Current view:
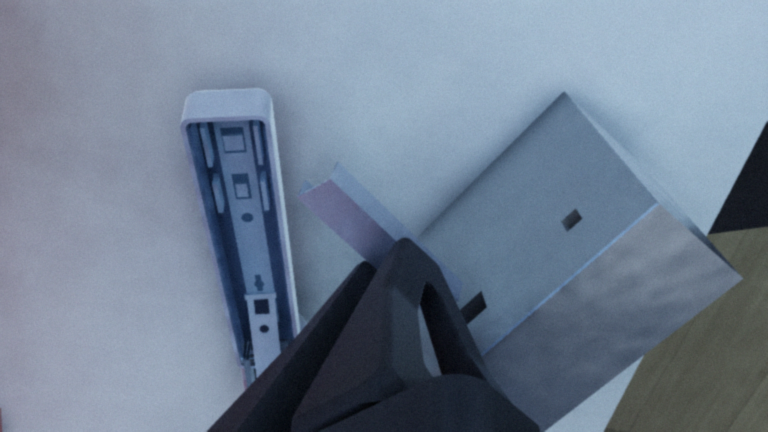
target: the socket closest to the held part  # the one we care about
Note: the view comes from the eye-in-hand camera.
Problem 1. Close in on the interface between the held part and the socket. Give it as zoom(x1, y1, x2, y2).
zoom(310, 130, 560, 380)
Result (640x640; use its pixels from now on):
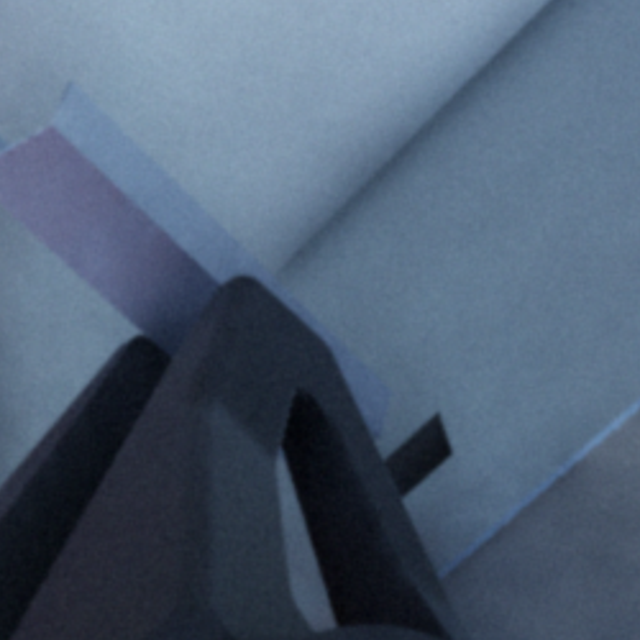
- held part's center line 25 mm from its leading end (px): (192, 290)
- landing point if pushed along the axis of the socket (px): (402, 469)
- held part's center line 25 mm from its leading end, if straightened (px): (168, 315)
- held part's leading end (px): (340, 429)
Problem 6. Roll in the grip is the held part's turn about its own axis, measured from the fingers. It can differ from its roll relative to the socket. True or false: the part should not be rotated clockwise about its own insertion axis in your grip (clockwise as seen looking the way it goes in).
True
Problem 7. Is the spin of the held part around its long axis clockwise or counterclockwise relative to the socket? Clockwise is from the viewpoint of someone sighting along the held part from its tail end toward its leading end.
clockwise
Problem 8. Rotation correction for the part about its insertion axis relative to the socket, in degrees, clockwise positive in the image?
-24
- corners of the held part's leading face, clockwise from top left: (302, 421), (391, 390), (381, 437), (291, 467)
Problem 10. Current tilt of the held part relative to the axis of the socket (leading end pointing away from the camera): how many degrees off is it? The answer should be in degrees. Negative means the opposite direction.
2
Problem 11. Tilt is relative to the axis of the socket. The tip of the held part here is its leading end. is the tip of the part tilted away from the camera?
yes
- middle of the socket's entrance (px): (402, 471)
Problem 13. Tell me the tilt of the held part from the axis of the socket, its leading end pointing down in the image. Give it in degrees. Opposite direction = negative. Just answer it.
8
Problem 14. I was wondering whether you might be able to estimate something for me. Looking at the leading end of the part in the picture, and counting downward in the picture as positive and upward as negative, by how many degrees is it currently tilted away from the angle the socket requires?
+8°
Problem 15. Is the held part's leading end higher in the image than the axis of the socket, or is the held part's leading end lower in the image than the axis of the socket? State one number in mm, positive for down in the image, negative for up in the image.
-0.1
